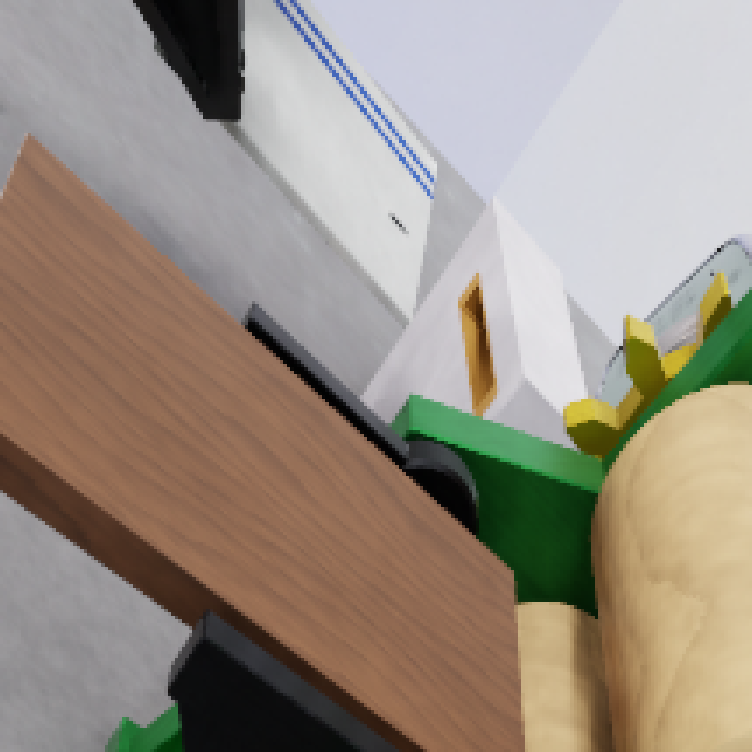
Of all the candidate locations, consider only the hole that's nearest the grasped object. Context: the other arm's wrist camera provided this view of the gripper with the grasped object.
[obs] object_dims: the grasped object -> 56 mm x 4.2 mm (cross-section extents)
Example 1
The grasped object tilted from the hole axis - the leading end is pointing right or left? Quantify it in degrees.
Left, 4°

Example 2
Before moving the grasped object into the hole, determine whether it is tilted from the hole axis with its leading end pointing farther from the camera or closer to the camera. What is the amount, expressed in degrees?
Farther, 6°

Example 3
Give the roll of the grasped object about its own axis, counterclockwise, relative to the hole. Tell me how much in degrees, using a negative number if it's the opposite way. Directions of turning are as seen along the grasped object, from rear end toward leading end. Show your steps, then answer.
Across its leading end, its midline runs from (417, 253) to (426, 244)
Matched to the hole, that would run from (417, 255) to (426, 242)
So it's rolled about 21° clockwise
=> -21
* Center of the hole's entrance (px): (477, 344)
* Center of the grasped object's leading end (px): (421, 248)
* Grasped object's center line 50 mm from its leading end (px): (304, 107)
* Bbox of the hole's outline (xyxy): [461, 282, 494, 409]
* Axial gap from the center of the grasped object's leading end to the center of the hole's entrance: 22.8 mm
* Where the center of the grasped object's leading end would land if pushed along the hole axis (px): (473, 302)
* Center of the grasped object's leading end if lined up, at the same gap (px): (424, 290)
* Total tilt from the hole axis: 7°
